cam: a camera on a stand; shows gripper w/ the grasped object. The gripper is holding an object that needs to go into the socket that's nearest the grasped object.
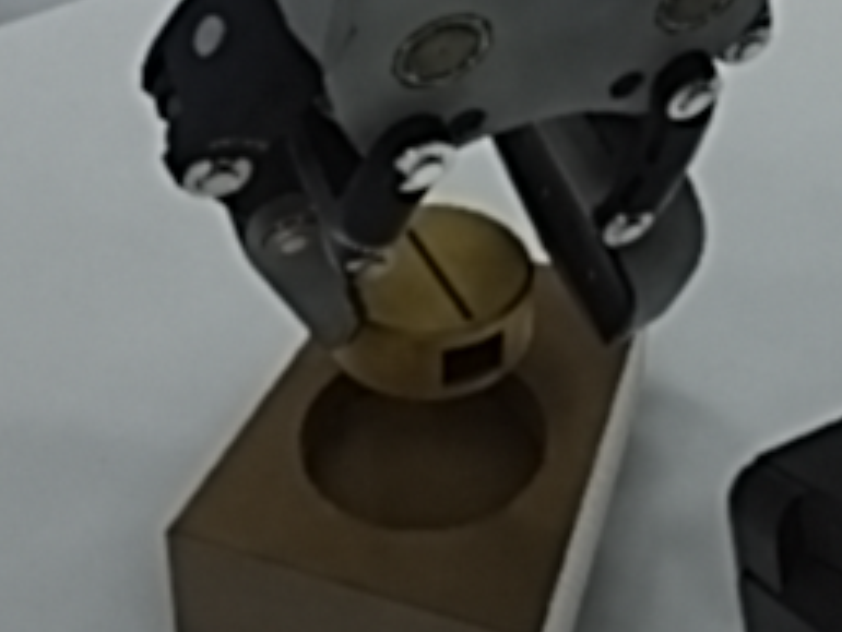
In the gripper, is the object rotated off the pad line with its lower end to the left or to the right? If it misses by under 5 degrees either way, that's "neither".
neither
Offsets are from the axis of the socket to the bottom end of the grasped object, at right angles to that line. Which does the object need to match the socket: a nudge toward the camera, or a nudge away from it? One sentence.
It needs a nudge toward the camera.
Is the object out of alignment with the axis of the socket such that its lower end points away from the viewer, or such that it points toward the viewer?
Away
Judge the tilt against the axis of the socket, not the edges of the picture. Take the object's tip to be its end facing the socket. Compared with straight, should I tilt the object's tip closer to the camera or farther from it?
Closer to the camera.
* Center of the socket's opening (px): (424, 429)
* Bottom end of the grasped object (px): (430, 327)
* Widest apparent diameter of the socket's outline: 249 px
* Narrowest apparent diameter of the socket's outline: 184 px
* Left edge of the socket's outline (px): (299, 432)
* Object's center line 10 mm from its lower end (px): (430, 286)
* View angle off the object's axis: 48 degrees
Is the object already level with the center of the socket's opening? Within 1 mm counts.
No
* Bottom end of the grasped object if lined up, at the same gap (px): (424, 391)
